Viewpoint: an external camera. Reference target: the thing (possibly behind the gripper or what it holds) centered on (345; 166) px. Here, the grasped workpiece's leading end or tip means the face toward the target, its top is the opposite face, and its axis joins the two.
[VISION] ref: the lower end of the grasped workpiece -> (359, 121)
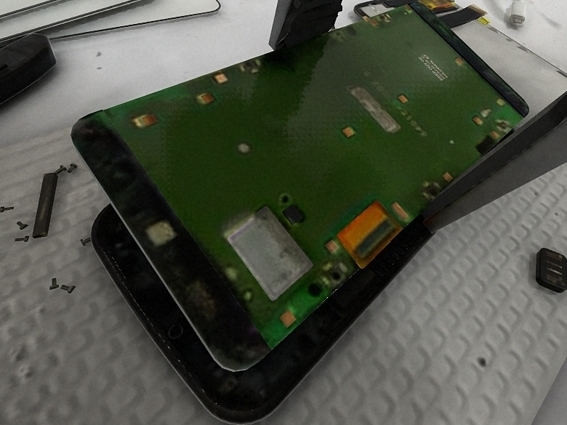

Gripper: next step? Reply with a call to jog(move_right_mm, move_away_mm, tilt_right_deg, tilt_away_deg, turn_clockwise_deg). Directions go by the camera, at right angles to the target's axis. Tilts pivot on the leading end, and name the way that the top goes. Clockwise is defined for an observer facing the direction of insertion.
jog(-1.4, -2.5, -14, 8, -2)
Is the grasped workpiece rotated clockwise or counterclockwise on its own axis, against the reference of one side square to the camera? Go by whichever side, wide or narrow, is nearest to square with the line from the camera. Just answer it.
Clockwise
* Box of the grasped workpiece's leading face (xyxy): [64, 6, 526, 386]
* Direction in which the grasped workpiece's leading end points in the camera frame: [-0.34, 0.53, 0.78]
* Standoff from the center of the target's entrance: 18.7 mm
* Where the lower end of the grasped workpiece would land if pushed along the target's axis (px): (350, 162)
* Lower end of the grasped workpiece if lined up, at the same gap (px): (353, 126)
